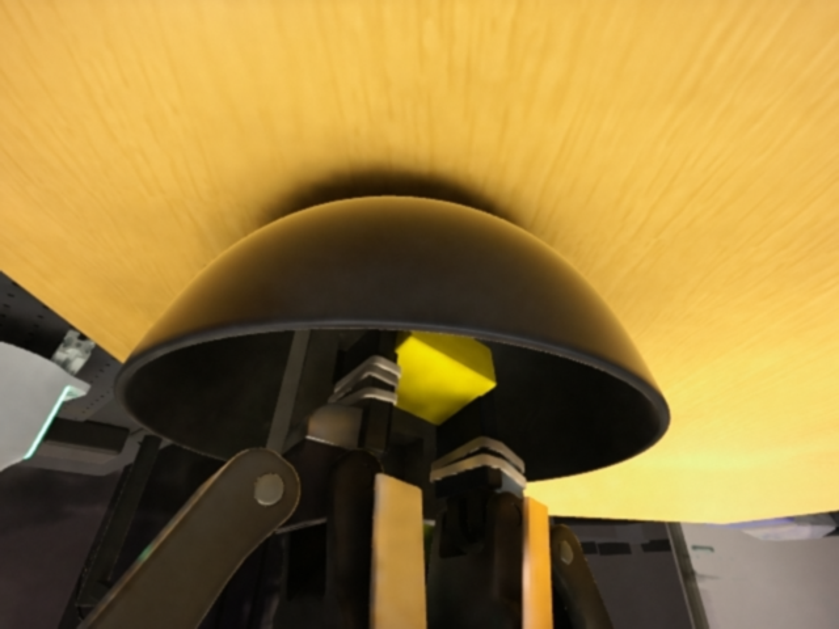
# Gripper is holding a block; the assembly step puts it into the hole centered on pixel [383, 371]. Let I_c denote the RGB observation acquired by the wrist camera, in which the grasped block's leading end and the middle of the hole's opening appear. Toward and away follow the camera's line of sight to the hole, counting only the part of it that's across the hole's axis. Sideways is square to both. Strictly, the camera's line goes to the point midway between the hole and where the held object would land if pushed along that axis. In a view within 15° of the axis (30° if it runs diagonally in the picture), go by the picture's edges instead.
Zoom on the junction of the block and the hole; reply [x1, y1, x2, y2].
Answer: [260, 310, 500, 550]
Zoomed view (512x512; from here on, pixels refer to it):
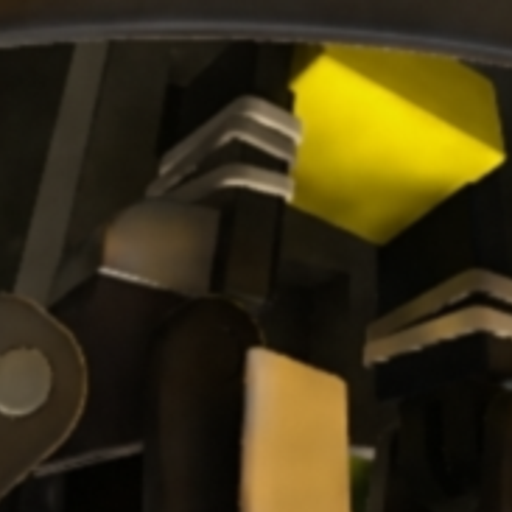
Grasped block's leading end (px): (301, 169)
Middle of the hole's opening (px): (264, 129)
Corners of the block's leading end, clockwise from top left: (217, 87), (381, 170), (383, 249), (204, 167)
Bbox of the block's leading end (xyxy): [204, 87, 383, 249]
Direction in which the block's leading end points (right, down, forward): [-0.61, 0.59, 0.53]
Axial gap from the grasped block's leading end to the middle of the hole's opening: 15 mm
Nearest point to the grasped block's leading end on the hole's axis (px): (305, 99)
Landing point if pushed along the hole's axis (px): (258, 195)

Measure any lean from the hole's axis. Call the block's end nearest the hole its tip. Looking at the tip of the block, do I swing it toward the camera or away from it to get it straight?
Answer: Away

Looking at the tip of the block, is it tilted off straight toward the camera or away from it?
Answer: Toward

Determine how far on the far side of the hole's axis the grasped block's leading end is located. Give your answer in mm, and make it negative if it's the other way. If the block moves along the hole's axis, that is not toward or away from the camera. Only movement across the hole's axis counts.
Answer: -8

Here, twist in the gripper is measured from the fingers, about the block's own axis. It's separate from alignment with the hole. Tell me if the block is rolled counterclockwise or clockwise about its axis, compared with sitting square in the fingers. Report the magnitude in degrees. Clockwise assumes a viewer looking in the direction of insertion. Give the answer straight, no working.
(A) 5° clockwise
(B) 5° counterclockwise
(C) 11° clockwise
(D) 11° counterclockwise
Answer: A

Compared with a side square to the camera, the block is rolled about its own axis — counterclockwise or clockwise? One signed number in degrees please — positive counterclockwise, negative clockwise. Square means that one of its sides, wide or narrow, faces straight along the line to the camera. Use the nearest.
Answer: +36

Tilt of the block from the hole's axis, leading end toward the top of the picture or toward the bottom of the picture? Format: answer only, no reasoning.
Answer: Down

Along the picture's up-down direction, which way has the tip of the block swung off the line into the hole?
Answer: Downward

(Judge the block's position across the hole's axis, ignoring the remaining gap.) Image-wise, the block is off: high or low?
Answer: Low

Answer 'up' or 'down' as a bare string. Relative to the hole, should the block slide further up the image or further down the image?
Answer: up

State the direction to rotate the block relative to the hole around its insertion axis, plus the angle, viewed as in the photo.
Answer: counterclockwise, 7°

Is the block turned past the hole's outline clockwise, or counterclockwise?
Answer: clockwise
